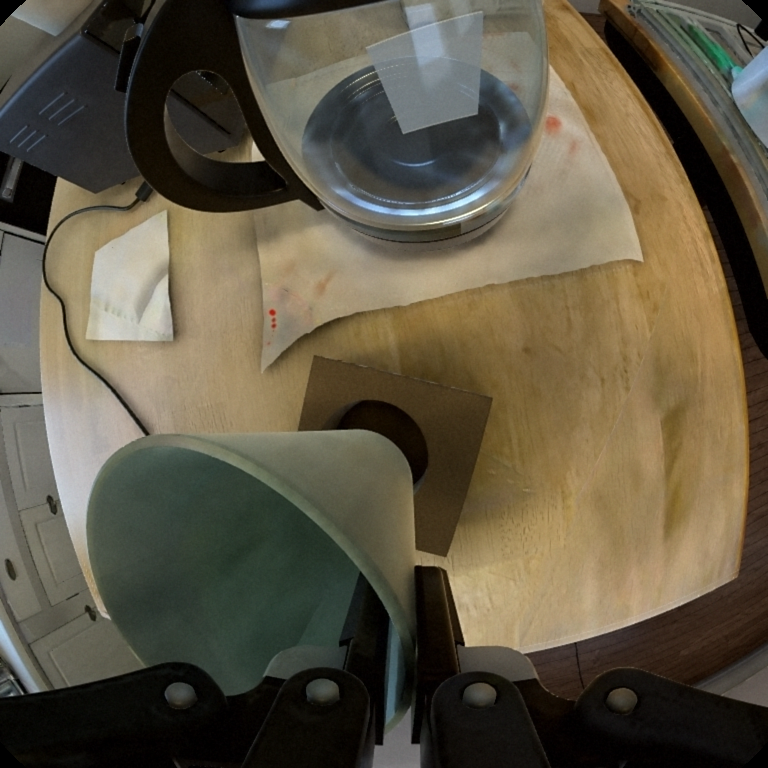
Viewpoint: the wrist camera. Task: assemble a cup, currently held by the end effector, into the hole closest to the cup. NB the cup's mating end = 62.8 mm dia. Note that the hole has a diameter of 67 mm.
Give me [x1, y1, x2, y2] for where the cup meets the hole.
[160, 338, 590, 768]
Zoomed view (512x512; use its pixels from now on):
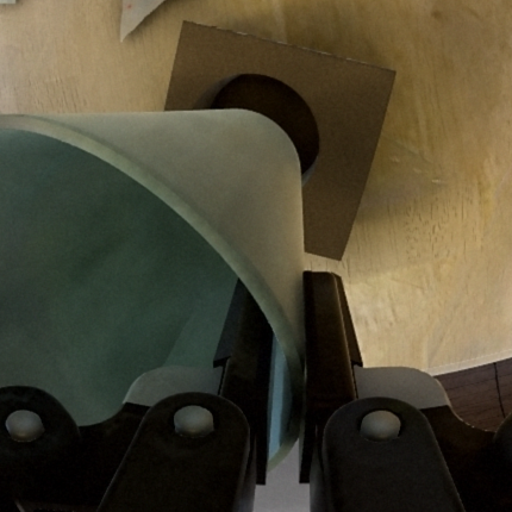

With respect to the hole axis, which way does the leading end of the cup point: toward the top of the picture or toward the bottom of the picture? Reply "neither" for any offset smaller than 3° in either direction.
neither

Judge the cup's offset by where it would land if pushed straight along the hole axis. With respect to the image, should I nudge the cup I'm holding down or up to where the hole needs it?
up

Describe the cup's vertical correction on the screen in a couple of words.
Move it up

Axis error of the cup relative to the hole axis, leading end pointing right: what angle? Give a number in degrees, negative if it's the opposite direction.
0

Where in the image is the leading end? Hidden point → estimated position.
(238, 170)

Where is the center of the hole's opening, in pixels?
(250, 142)

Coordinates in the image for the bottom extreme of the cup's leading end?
(239, 226)

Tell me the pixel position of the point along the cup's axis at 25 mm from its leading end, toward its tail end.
(221, 187)

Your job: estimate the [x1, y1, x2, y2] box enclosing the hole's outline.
[185, 73, 319, 206]

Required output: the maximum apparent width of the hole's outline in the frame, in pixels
136

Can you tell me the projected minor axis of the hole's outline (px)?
129

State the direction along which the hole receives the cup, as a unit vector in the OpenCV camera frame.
[0.18, 0.00, 0.98]

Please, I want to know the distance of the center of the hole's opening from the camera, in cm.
21.1 cm

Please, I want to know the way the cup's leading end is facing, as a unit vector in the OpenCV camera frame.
[0.19, -0.02, 0.98]

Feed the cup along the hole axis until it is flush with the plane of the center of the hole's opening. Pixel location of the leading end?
(251, 156)
